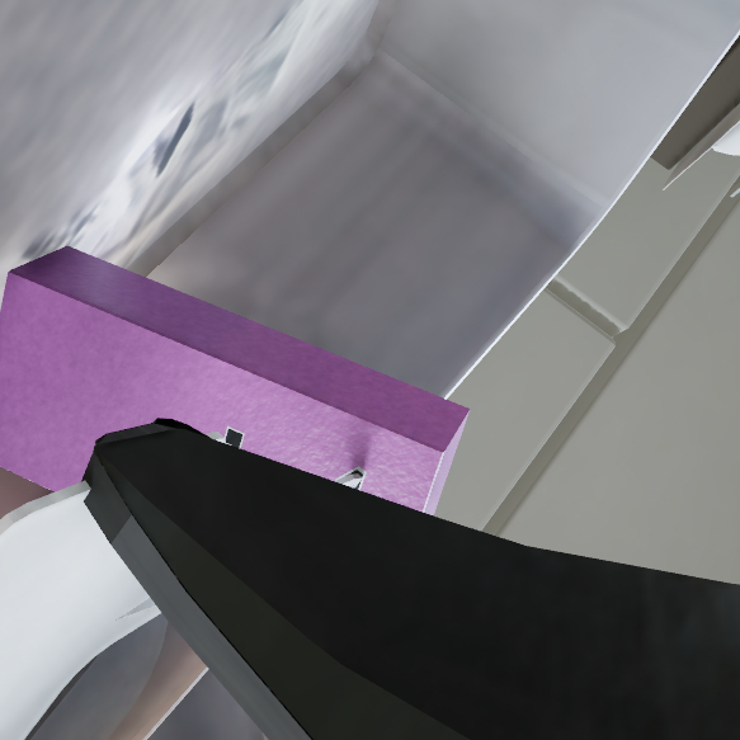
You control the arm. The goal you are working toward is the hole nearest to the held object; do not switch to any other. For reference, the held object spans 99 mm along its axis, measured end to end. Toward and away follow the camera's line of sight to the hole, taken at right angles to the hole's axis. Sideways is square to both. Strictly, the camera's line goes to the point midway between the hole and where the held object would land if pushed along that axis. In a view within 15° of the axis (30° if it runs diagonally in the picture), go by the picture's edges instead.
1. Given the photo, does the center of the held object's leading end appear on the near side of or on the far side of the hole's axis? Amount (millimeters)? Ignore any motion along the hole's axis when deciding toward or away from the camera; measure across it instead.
2.5 mm to the near side
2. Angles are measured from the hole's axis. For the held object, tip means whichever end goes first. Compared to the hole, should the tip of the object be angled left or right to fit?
Left.
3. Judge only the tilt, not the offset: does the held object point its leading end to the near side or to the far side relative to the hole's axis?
Far side
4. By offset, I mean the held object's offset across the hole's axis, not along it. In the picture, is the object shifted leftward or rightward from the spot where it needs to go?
It's shifted rightward.
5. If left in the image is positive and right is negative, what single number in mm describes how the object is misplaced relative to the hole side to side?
-0.6 mm
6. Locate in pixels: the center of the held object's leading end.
(357, 480)
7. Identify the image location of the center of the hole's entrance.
(347, 487)
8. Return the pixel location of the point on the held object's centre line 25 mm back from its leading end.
(277, 524)
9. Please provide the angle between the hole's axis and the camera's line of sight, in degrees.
32
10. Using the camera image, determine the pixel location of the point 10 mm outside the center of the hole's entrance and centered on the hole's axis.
(326, 514)
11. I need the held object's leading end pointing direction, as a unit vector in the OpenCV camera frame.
[0.45, -0.06, 0.89]
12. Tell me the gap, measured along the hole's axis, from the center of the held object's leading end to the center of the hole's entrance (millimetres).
0.4
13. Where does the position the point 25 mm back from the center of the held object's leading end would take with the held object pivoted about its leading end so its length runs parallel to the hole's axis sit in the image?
(302, 554)
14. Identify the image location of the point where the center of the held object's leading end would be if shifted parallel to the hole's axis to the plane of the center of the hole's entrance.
(357, 479)
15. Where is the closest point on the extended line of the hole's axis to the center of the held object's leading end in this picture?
(346, 488)
